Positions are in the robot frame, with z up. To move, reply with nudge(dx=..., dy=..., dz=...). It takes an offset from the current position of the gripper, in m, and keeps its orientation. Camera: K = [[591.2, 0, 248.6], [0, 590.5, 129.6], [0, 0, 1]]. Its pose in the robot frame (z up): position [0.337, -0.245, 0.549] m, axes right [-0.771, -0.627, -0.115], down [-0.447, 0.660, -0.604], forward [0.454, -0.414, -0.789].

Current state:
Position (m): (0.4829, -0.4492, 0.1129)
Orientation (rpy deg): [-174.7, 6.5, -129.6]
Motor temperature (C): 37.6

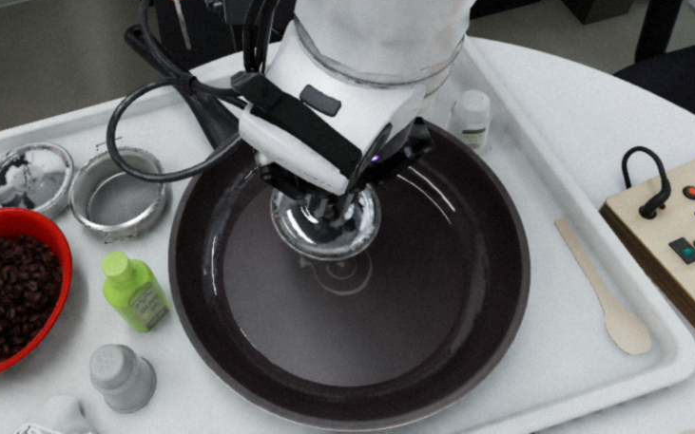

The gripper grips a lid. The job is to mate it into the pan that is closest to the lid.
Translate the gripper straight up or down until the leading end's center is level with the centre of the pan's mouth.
nudge(dx=0.0000, dy=0.0000, dz=-0.0314)
